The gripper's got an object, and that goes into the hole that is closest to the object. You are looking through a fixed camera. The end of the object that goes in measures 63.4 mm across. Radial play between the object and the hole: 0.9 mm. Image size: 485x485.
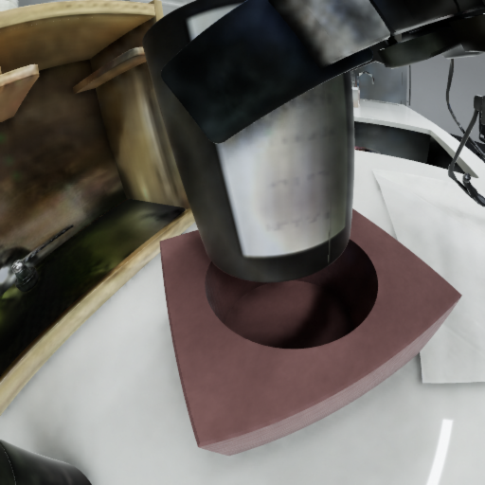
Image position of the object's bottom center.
(277, 232)
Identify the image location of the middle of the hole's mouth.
(292, 270)
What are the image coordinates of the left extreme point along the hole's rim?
(207, 269)
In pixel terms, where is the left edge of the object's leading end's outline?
(209, 237)
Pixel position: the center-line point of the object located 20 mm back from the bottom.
(271, 191)
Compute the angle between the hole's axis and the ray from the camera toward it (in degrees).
47
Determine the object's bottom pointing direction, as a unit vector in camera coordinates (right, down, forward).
[0.18, 0.80, 0.58]
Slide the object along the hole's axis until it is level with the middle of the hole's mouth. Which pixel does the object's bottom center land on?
(277, 237)
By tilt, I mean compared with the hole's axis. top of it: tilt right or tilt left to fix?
right
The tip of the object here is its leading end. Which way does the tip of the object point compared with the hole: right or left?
Right
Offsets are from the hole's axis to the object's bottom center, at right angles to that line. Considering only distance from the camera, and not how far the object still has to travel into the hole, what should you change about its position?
Move it closer to the camera
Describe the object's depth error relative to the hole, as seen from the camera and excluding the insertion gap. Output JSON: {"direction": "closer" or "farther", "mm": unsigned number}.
{"direction": "farther", "mm": 20.9}
